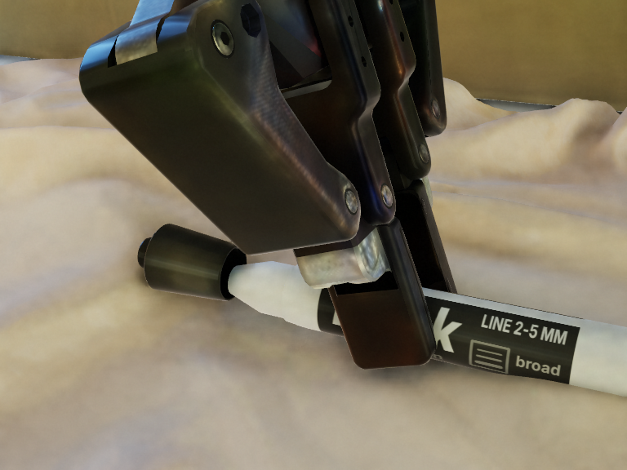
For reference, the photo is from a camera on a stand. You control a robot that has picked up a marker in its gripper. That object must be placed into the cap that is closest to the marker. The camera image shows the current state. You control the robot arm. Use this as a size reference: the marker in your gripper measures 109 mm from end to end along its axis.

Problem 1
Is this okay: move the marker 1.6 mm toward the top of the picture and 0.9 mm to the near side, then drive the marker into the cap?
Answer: Yes. It's already straight, so go ahead.
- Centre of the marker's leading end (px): (234, 279)
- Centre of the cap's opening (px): (233, 273)
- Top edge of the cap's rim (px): (239, 247)
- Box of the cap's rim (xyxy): [219, 247, 246, 299]
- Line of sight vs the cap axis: 63.6°
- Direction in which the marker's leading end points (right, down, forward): [-0.91, -0.18, 0.37]
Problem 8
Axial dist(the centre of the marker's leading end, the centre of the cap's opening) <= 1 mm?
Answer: Yes
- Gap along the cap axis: 0.5 mm
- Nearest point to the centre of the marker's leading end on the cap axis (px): (235, 273)
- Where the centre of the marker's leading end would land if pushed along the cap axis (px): (233, 279)
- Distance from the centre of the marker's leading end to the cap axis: 1.9 mm
